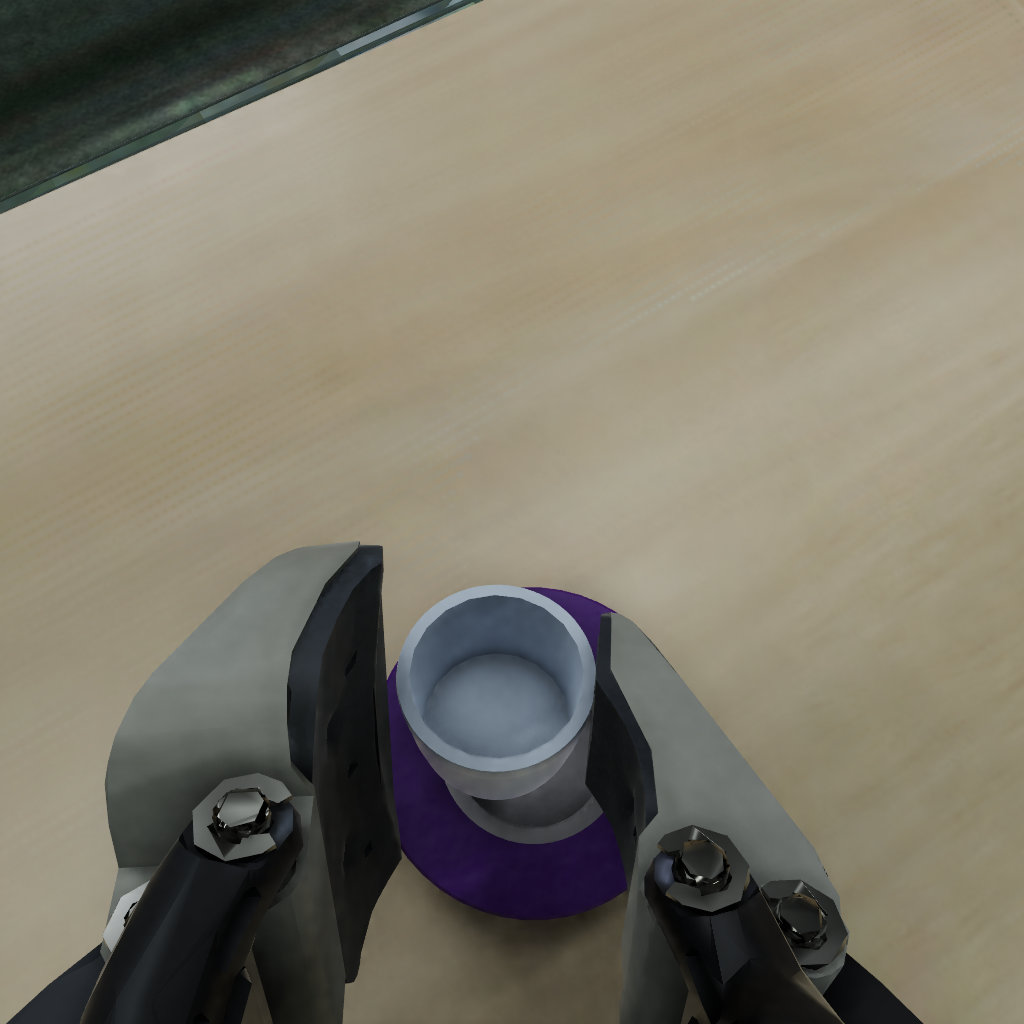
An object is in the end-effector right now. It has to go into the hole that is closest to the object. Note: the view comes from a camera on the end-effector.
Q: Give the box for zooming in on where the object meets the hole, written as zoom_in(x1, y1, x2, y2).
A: zoom_in(350, 540, 710, 900)
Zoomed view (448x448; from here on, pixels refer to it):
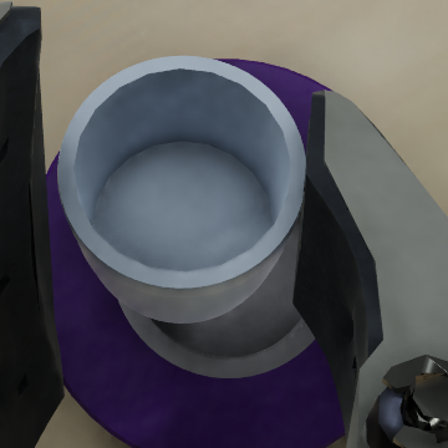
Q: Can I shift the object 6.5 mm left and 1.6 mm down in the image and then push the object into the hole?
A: No. That move goes the wrong way. Swing the object's upper end 13 degrees down in the image, pivoting on its leading end. Shift the object 6.5 mm right and 1.6 mm down in the image. Then slide it straight in.
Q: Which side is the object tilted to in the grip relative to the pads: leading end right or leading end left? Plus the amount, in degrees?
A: 0 degrees
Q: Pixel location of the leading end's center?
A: [182, 232]
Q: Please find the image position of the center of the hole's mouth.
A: [227, 252]
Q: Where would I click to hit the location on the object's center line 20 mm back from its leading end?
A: [182, 173]
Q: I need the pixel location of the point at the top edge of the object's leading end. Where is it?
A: [183, 146]
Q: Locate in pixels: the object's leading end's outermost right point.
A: [275, 232]
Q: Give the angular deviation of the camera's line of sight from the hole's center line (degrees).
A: 6 degrees
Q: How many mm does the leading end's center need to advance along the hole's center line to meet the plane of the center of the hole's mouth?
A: Can't tell exactly from nearly end-on: roughly 6 to 23 mm. A look from the side would settle it.
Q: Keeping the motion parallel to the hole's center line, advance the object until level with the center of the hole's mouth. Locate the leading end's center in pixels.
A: [182, 241]
